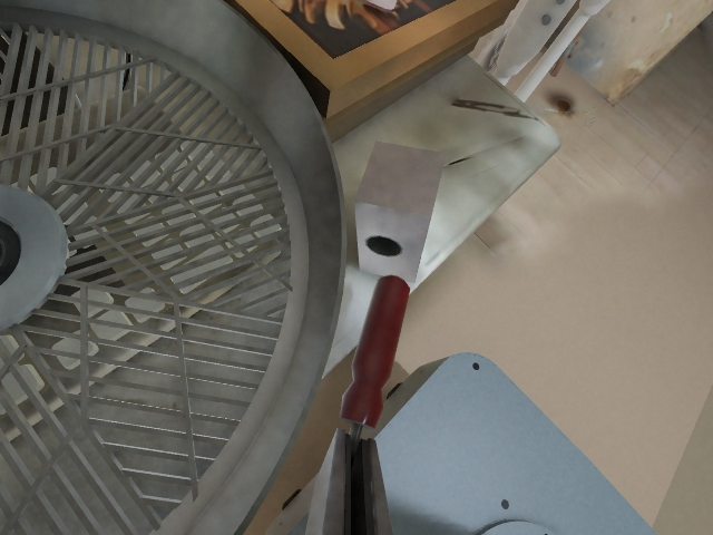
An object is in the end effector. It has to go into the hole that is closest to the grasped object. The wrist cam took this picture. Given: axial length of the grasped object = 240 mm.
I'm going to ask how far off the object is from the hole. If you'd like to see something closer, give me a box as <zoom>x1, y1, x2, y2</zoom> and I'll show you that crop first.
<zoom>290, 180, 520, 410</zoom>
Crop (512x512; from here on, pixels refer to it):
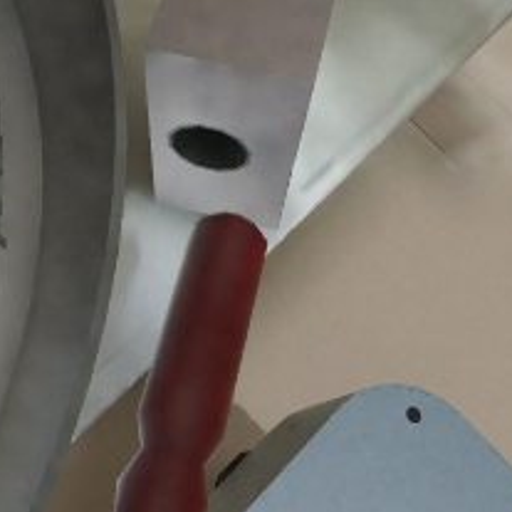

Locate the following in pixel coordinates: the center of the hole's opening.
[208, 149]

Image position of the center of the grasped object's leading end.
[232, 225]

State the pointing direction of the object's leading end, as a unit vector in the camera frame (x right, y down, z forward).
[0.27, -0.82, 0.50]

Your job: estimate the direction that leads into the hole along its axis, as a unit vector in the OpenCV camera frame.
[0.28, -0.86, 0.43]

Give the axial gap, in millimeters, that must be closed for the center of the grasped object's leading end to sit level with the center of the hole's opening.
19.1 mm

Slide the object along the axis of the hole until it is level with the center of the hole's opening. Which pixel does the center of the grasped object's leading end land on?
[248, 164]

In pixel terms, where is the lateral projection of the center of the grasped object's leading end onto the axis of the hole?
[190, 209]

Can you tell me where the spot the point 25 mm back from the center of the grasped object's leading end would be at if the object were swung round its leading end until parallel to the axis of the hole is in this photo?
[209, 313]

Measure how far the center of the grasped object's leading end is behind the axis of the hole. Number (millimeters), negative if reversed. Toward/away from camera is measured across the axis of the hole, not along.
2.5

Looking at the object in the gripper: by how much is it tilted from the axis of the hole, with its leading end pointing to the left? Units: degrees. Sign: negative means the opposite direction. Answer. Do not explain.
0

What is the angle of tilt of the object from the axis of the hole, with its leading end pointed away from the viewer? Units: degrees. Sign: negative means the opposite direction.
5

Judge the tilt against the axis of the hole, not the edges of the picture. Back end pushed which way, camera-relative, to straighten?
Away from the camera.
